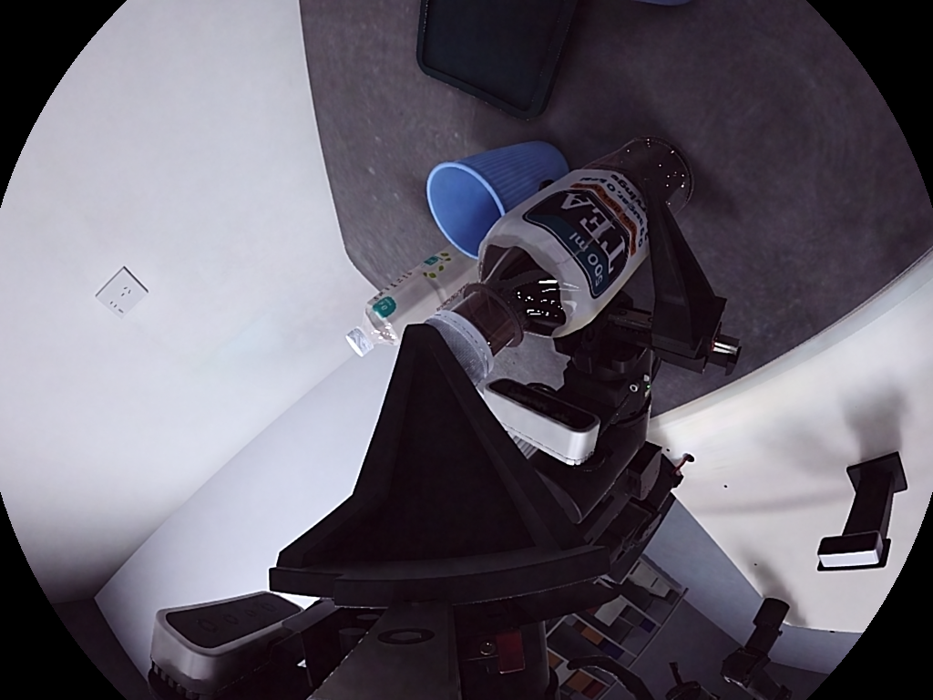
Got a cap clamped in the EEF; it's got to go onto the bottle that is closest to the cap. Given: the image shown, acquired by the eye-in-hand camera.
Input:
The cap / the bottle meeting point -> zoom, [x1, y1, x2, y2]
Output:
[410, 310, 520, 420]
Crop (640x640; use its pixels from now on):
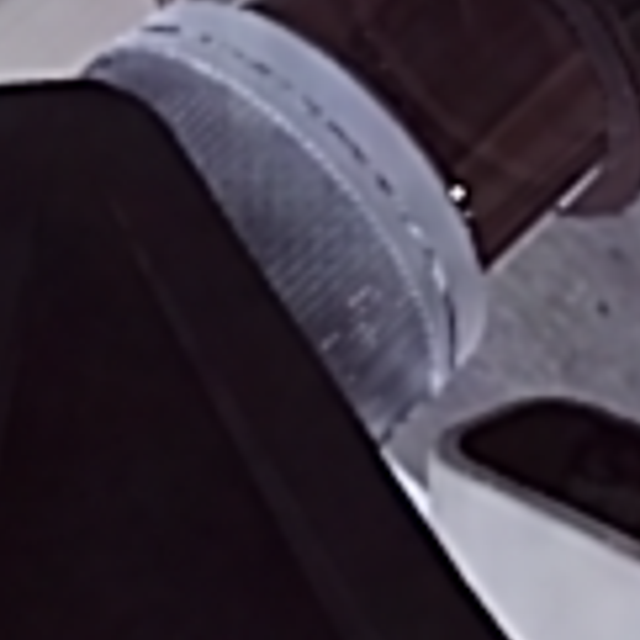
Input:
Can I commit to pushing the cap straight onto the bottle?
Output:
No. Tilt the cap's rear end 4° farther from the camera, pivoting on its leading end. Then push it straight on.
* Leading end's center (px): [307, 189]
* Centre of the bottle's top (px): [337, 160]
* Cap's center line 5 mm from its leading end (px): [254, 237]
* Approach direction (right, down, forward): [0.69, -0.62, 0.36]
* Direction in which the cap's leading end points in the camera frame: [0.66, -0.62, 0.43]
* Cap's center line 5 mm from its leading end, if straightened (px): [252, 237]
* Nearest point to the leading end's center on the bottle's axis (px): [306, 187]
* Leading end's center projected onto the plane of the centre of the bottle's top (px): [337, 162]
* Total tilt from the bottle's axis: 4°
